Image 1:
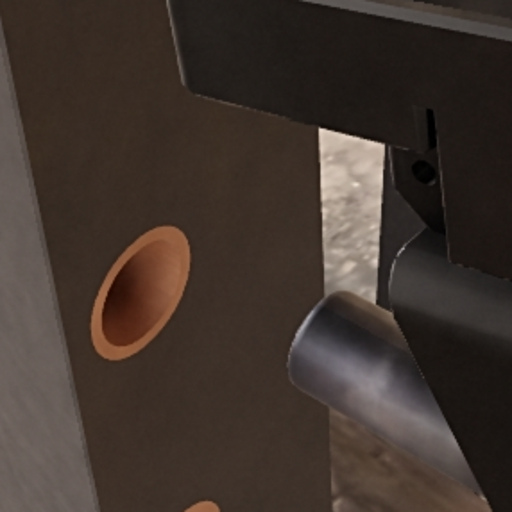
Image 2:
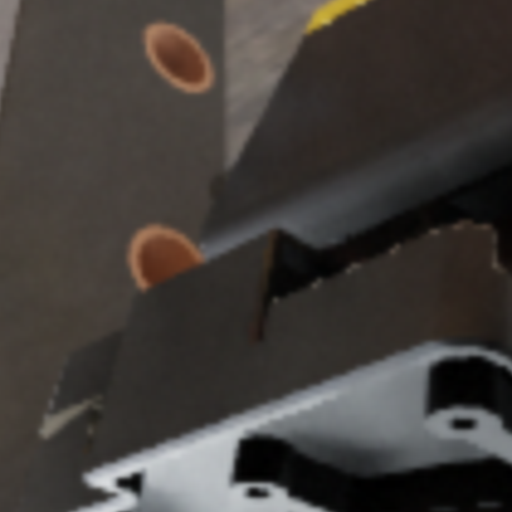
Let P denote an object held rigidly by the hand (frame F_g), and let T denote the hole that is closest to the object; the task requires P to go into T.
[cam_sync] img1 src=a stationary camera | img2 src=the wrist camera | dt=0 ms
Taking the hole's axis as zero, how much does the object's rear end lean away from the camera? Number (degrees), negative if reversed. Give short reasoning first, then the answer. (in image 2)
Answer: Leading end at [236, 204]
10 mm back along its center line: [275, 175]
If it were straight, that would be at [275, 177]
The difference has a component of 0.3 px away from the camera
At about 3.1 px/mm, that's 0.3 / 3.1 = 0.1 mm
Its rear end leans asin(0.1 / 10) = 1° that way, so its leading end points toward the camera
So: 1
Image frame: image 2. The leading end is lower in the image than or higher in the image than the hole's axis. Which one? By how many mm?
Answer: higher, 3.2 mm
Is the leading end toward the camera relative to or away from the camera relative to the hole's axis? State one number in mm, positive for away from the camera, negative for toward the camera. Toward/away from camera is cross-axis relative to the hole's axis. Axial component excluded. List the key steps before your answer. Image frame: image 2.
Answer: Image 2: leading end at [236, 204], hole at [171, 270]
Image 1: leading end at [317, 336], hole at [141, 293]
Let g be the gap along the axis, d the offset away from image 2's camera, and s the offset downward in image 2
s ≈ -3.2 mm
In image 2 it looks 15.5 mm out along the axis: 0.77 g + 0.64 d + 0.01 s = 15.5
In image 1 it looks -6.0 mm across the axis (down is positive): 0.97 d + 0.25 s = -6.0
Solving: g = 24.6 mm, d = -5.4 mm
So: -5.4
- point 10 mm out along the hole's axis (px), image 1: [199, 325]
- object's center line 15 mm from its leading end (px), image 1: [419, 391]
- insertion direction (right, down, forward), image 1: [-0.74, -0.40, 0.54]
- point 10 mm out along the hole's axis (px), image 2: [207, 245]
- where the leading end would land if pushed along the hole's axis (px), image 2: [146, 268]
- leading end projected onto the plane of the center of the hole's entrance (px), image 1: [169, 257]
